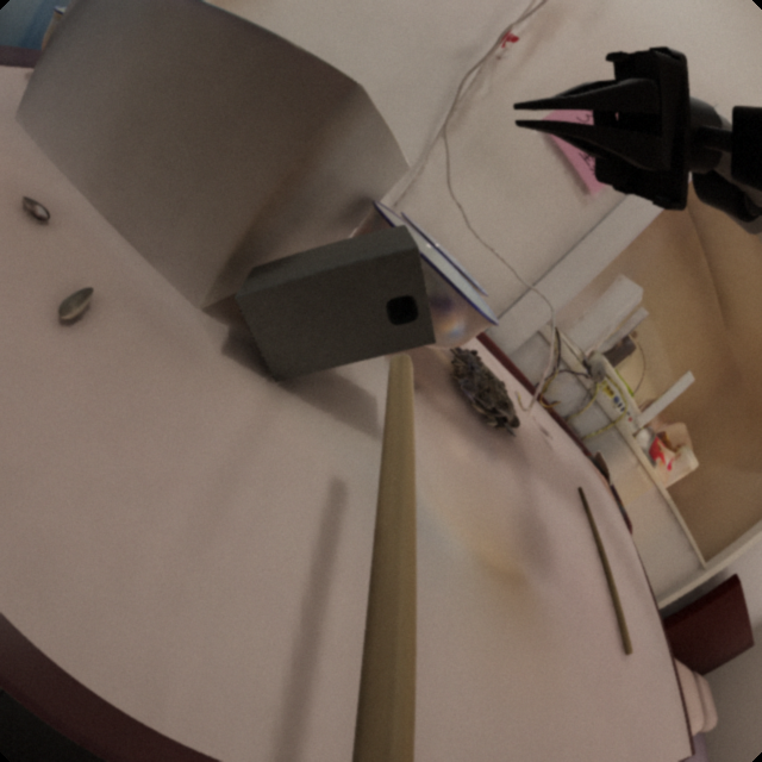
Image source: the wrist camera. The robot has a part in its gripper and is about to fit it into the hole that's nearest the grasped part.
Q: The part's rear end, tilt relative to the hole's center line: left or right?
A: left
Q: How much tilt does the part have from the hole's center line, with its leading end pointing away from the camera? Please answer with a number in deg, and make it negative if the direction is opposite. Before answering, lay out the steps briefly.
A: If it were straight, the part would be seen about 36° from end-on
It's seen about 27° from end-on
Its rear end leans 36 - 27 = 9° towards the camera, so its leading end points away from the camera
Answer: +9
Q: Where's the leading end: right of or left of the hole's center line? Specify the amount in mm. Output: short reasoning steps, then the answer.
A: Leading end at [401, 362], hole at [402, 310]
Gap along the axis ≈ 32.1 mm
Pushed straight in, it lands at [390, 314]
Its miss has a component of 12.6 px left
Scale that way ≈ 2.6 px/mm
Offset = 12.6 / 2.6 = 4.8 mm
Answer: left, 4.8 mm
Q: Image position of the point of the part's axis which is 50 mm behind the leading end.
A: [398, 477]
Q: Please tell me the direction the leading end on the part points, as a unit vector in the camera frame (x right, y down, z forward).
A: [0.06, -0.50, 0.86]
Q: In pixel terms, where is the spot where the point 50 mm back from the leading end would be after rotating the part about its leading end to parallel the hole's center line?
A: [430, 498]
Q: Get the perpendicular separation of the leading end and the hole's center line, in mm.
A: 4.8 mm
